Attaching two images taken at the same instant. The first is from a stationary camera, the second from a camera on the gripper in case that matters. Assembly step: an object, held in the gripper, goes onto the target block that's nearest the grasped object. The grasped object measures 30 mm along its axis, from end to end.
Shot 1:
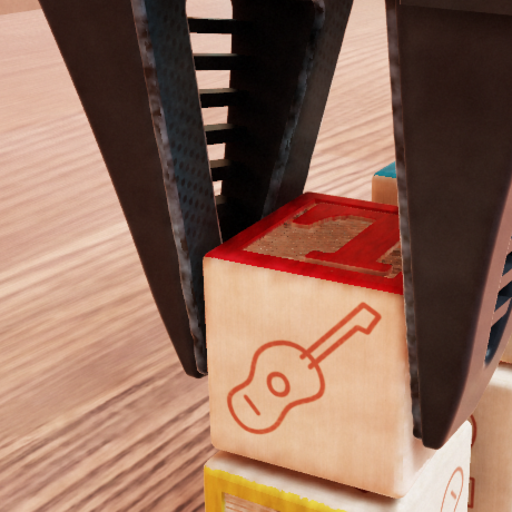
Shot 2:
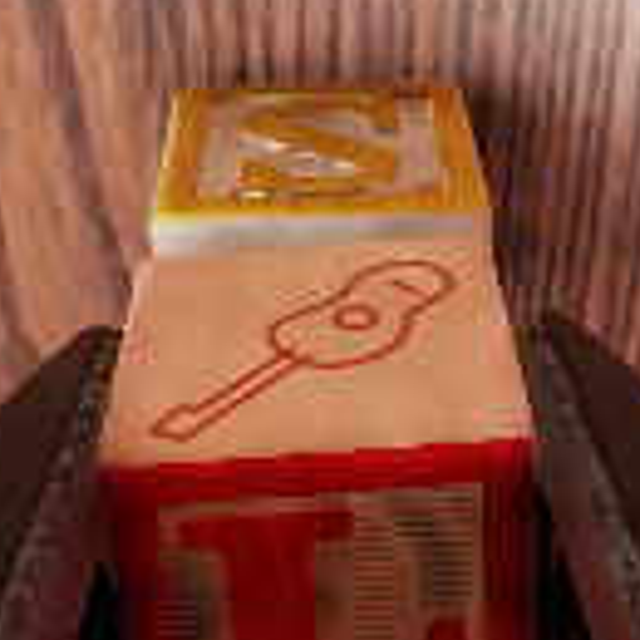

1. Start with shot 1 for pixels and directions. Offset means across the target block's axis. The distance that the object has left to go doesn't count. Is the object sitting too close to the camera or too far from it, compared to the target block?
Too far

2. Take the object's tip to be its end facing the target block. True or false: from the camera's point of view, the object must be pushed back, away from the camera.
False

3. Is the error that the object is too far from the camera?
Yes

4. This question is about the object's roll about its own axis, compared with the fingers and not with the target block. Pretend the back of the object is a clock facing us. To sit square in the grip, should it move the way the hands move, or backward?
It should move the way the hands move, 2.4°.

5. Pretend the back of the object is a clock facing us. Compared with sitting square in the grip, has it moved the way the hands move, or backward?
It has moved backward, 2.4°.

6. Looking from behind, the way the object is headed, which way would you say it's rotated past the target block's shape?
Counterclockwise.

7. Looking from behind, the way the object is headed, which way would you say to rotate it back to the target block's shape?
Clockwise.

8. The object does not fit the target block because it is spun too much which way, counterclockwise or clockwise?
counterclockwise

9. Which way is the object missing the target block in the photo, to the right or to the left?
It's missing it to the right.

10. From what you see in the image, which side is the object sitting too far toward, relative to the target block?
The right

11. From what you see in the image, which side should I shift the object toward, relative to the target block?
The left
